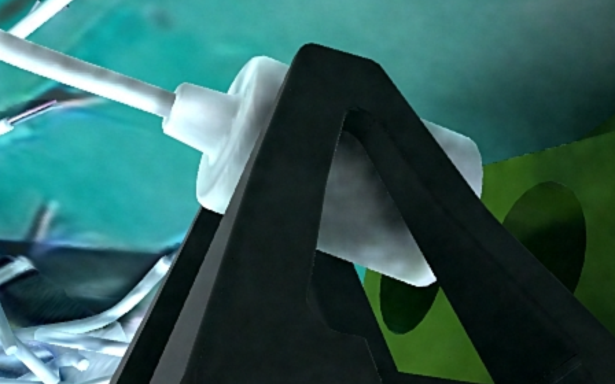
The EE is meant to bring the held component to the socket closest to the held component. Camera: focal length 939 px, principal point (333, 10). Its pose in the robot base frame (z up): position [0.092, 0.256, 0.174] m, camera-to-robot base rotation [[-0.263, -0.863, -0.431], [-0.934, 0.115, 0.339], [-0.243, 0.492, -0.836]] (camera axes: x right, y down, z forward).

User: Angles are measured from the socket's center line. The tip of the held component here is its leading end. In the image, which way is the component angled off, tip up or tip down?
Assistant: Tip down

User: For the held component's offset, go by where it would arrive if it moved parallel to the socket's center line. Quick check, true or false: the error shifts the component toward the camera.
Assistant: False

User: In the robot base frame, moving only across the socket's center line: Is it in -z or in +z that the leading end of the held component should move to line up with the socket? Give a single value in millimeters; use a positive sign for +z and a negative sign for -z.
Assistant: 3.7

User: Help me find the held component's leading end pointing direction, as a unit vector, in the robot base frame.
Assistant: [-0.67, -0.70, -0.23]

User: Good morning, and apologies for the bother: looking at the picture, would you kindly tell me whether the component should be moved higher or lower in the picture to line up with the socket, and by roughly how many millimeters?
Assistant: Lower, by 2.3 mm

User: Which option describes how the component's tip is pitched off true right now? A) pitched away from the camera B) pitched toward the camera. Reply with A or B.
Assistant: B

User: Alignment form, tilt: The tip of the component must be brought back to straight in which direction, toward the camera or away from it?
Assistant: The tip must be brought back 4° away from the camera.
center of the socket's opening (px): (534, 256)
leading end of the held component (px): (441, 210)
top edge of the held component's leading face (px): (466, 137)
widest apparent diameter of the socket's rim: 160 px
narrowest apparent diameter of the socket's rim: 92 px
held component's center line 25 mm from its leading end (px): (312, 160)
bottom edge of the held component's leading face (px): (415, 285)
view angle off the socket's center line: 56 degrees
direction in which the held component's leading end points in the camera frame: [0.89, 0.39, 0.25]
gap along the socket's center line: 18.6 mm
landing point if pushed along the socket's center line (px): (528, 241)
